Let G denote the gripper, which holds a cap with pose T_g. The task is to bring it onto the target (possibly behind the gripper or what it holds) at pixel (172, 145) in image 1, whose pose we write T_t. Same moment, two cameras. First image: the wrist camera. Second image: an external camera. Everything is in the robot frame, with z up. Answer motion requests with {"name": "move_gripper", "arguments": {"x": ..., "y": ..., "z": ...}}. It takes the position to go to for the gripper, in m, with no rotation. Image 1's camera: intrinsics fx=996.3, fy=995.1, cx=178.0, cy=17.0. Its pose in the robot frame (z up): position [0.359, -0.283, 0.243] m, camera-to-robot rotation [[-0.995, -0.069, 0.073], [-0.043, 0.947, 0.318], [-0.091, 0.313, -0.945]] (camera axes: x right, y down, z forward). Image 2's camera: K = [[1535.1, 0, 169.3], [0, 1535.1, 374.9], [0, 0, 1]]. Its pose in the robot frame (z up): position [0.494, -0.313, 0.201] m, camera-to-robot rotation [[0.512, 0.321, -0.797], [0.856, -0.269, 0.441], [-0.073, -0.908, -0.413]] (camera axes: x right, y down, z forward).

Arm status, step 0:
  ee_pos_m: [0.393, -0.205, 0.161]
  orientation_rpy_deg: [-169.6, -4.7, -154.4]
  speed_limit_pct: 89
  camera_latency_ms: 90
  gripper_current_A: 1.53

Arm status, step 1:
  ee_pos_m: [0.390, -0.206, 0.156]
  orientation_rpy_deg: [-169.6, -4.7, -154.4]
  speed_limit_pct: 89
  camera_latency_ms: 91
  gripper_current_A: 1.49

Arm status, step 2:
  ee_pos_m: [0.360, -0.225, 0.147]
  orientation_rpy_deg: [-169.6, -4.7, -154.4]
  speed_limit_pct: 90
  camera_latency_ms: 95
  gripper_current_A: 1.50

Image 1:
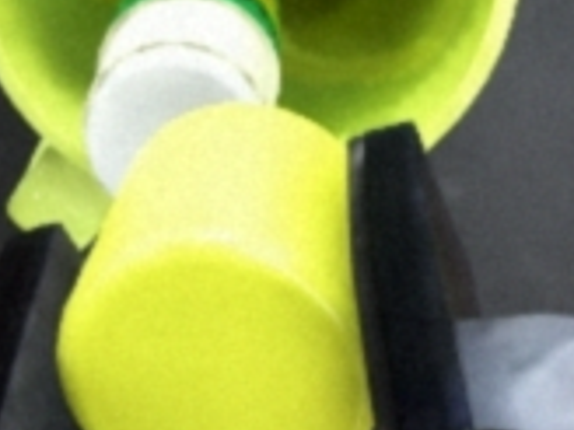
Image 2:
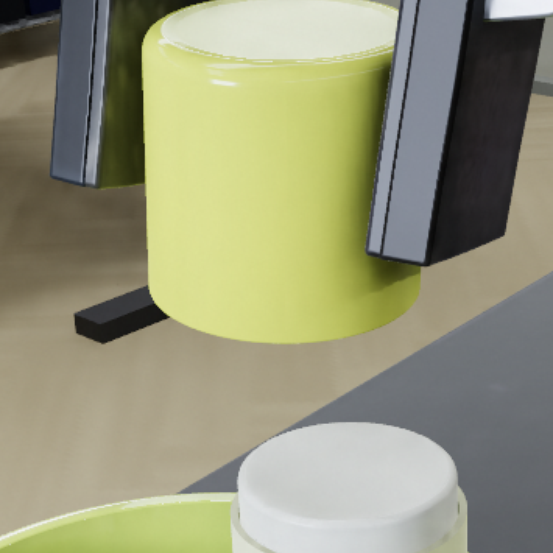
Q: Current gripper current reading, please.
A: 1.50 A

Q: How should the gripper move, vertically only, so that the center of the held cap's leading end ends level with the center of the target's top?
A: {"name": "move_gripper", "arguments": {"x": 0.360, "y": -0.225, "z": 0.128}}

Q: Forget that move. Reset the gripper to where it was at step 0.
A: {"name": "move_gripper", "arguments": {"x": 0.393, "y": -0.205, "z": 0.161}}
